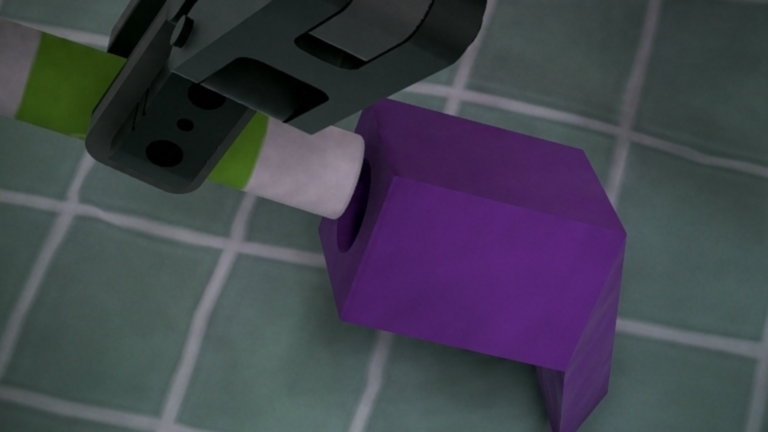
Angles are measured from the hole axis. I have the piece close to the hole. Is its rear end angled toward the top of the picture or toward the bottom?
Top
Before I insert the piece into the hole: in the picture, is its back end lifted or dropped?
Lifted
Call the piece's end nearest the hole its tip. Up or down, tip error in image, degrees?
Down 3.7°
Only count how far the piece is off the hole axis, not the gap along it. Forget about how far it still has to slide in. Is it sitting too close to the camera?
Yes
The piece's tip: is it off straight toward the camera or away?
Toward, by 3.1°.
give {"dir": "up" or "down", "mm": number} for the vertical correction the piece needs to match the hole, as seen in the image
{"dir": "down", "mm": 4.8}
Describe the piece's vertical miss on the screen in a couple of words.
Too far up
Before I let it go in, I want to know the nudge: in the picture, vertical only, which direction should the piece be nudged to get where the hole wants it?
Down
